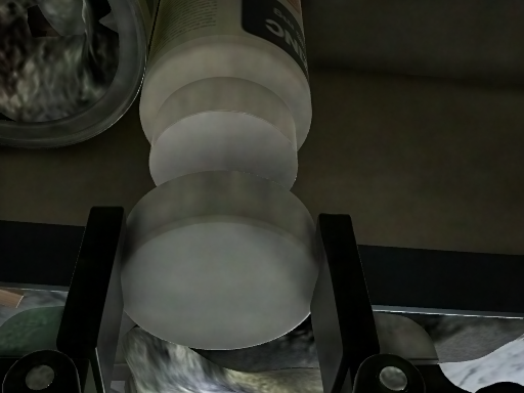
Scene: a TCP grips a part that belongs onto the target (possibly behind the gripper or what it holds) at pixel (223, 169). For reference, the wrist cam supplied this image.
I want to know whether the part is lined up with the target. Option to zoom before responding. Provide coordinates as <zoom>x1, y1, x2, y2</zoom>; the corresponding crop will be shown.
<zoom>80, 20, 370, 310</zoom>
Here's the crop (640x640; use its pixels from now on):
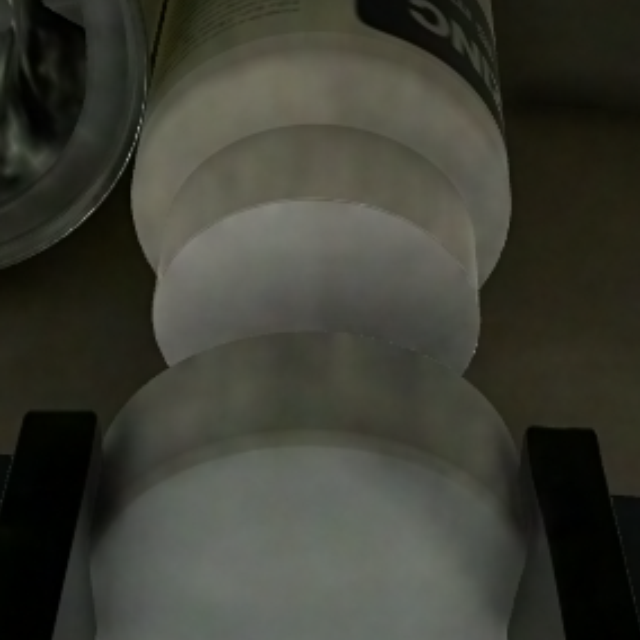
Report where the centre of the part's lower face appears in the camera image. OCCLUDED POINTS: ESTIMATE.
[309, 492]
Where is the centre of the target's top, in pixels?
[317, 328]
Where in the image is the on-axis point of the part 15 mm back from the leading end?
[307, 597]
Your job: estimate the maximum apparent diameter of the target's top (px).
327 px
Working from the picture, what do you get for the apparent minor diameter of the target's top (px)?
234 px
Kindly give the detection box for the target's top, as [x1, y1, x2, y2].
[154, 200, 481, 437]
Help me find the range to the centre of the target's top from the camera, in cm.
16.6 cm
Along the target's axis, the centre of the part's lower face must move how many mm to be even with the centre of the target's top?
26.0 mm
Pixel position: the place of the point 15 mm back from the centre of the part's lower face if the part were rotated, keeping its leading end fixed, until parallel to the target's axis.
[304, 604]
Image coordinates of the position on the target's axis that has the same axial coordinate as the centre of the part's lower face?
[310, 490]
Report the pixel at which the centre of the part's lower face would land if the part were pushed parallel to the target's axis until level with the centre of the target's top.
[316, 329]
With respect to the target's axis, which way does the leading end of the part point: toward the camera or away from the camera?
away
